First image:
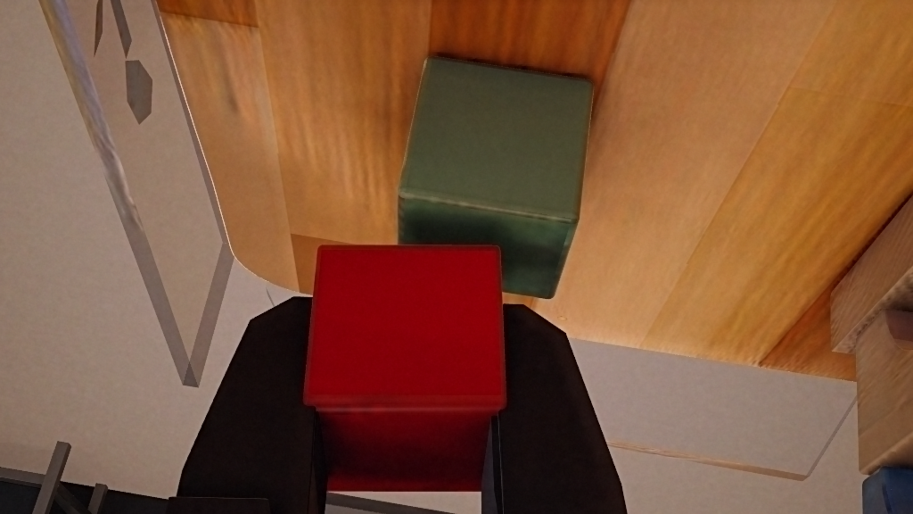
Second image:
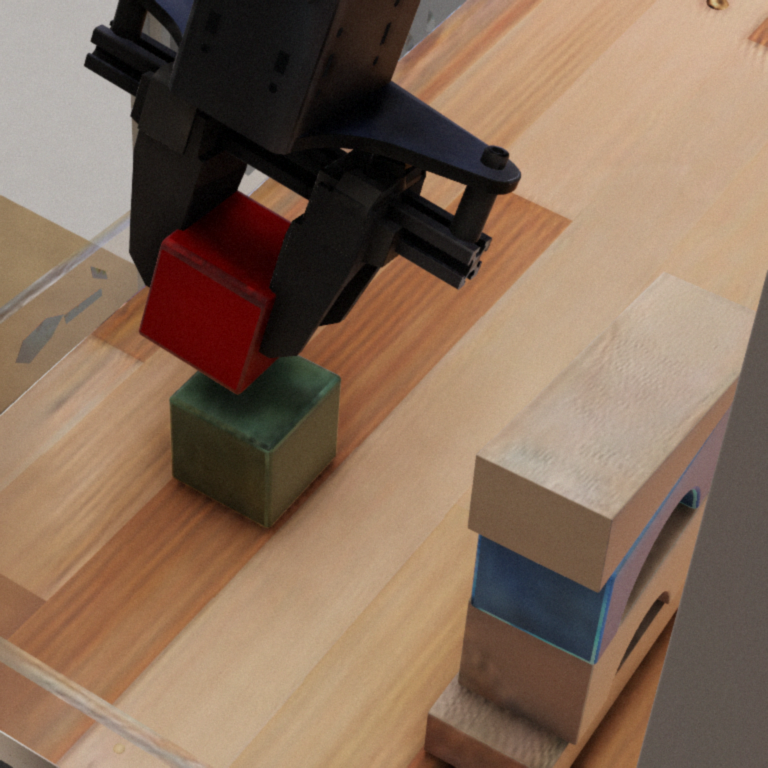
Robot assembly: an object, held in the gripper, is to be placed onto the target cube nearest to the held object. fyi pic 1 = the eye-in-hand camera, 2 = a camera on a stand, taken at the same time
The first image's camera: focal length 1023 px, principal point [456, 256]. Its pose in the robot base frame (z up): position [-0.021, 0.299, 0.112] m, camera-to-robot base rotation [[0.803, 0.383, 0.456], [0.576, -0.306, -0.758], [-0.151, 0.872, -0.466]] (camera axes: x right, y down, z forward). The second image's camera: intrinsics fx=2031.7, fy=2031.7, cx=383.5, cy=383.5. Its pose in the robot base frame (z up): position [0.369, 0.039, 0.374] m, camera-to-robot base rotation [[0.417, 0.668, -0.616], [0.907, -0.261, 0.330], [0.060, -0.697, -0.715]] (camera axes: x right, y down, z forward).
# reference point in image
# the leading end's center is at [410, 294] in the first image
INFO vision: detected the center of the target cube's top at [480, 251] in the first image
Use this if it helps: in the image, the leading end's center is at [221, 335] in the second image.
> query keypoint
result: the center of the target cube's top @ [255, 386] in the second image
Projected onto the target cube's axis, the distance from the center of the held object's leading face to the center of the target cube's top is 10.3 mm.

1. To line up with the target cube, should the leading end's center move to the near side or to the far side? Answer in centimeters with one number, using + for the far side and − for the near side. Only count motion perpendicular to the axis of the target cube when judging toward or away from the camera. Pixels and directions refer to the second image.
-0.63

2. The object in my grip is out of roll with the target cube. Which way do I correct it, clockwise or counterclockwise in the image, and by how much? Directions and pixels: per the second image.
Clockwise, by 2°.

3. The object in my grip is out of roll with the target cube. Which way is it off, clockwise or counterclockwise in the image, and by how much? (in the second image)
Counterclockwise, by 2°.

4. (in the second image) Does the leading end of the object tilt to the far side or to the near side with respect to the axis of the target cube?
Near side

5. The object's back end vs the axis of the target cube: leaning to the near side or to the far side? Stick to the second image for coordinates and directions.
Far side

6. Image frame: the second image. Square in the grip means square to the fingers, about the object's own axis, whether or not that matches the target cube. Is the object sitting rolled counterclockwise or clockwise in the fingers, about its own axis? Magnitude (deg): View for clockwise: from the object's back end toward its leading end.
Counterclockwise, 1 deg

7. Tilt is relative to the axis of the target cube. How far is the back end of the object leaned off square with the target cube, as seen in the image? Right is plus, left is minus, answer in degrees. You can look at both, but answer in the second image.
12°

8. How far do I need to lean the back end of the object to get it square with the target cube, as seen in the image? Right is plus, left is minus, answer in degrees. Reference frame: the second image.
-12°

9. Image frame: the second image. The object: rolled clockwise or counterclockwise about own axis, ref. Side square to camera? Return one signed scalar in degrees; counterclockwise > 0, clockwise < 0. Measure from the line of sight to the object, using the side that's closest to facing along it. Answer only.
-22

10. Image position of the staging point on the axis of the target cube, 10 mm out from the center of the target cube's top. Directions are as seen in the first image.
[472, 304]

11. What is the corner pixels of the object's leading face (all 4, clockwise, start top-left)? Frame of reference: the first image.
[317, 239], [500, 240], [491, 342], [332, 341]

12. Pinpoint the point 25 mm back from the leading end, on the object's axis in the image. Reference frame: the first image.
[407, 431]

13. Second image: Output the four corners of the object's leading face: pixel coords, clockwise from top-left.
[136, 336], [206, 276], [303, 335], [236, 398]

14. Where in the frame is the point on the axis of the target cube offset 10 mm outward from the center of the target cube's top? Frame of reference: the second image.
[256, 356]

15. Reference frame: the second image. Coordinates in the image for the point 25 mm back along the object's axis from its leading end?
[244, 256]

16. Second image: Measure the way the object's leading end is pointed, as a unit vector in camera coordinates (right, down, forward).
[-0.27, 0.71, 0.66]

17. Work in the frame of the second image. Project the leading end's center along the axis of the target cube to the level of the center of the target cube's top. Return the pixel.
[221, 366]

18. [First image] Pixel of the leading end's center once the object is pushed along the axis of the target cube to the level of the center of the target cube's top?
[421, 241]
